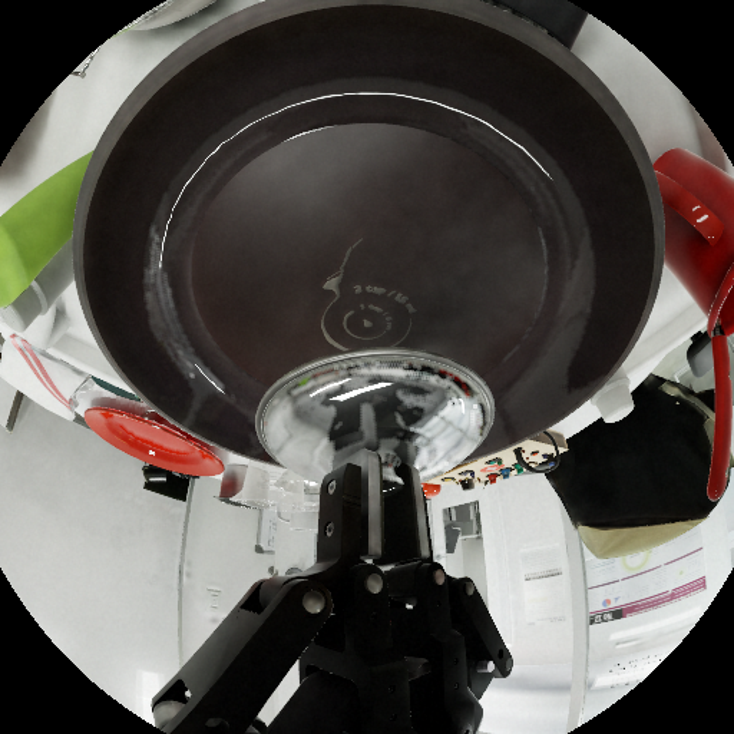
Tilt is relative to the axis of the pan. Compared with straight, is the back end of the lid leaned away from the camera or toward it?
Toward the camera
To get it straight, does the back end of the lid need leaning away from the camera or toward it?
Away from the camera
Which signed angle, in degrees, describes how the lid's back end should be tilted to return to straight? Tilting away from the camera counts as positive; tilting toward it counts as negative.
+9°
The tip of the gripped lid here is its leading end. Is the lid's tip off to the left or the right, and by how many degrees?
The left, 2°
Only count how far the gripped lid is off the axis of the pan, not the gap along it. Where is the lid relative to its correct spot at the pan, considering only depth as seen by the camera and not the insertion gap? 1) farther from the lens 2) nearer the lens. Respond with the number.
2
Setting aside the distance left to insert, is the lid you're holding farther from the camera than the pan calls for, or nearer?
Nearer
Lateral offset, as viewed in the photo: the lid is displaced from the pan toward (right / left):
Right
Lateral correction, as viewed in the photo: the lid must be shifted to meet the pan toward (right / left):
Left
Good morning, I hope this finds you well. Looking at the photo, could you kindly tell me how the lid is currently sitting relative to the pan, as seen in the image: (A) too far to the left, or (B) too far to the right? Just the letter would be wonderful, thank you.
B
